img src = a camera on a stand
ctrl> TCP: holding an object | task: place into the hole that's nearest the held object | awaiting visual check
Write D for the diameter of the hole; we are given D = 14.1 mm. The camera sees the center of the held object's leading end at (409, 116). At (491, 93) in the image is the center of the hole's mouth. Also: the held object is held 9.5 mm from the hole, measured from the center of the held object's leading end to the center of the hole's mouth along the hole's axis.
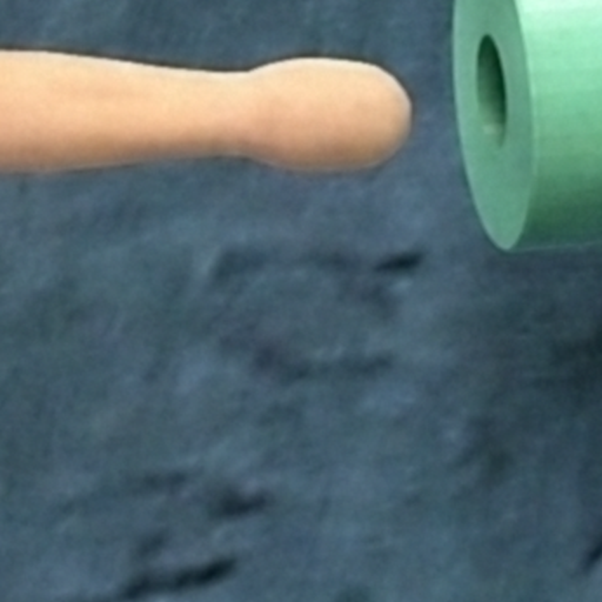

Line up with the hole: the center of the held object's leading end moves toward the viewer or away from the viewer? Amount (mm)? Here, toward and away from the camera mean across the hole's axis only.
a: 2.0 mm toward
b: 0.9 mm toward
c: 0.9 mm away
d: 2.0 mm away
a
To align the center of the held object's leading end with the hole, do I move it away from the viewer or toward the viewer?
Toward
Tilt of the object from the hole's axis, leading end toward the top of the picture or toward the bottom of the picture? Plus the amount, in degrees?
Down, 6°
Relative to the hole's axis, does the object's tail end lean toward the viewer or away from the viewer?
Away
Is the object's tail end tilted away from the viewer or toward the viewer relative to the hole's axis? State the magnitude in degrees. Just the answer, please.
Away, 15°
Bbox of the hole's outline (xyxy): [476, 33, 507, 153]
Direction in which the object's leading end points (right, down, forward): [0.99, 0.01, -0.12]
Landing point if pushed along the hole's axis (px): (488, 109)
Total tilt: 16°
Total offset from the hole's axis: 2.7 mm
